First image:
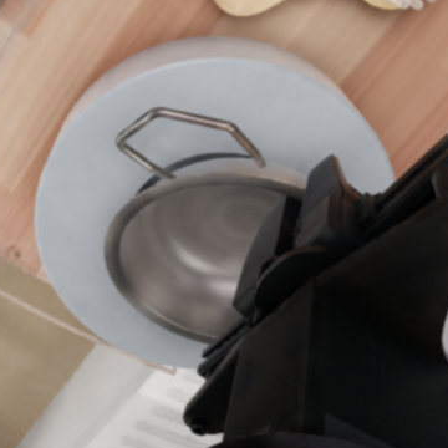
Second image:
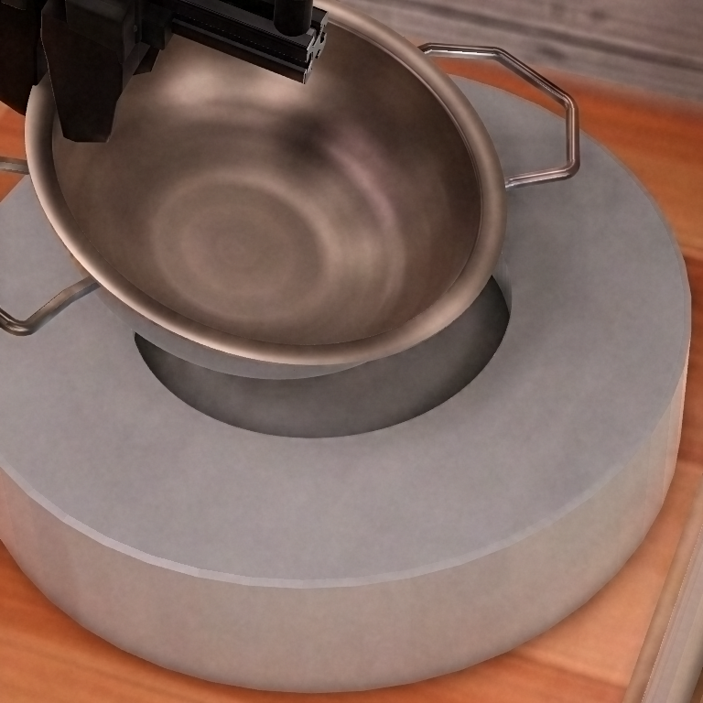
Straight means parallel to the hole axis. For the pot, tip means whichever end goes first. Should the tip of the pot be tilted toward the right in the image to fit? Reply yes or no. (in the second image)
yes
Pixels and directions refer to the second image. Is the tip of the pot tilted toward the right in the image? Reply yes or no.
no
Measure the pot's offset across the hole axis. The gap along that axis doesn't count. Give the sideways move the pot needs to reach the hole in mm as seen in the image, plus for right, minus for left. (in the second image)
+15.9 mm
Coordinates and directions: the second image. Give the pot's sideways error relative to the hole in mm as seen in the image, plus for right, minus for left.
-15.9 mm
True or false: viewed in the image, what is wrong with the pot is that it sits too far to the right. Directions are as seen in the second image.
False
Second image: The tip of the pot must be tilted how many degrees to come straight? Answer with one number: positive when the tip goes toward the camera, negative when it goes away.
+9°
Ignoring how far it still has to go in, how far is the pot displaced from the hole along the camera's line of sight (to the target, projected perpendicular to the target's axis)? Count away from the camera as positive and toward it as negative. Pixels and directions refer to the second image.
+6.8 mm
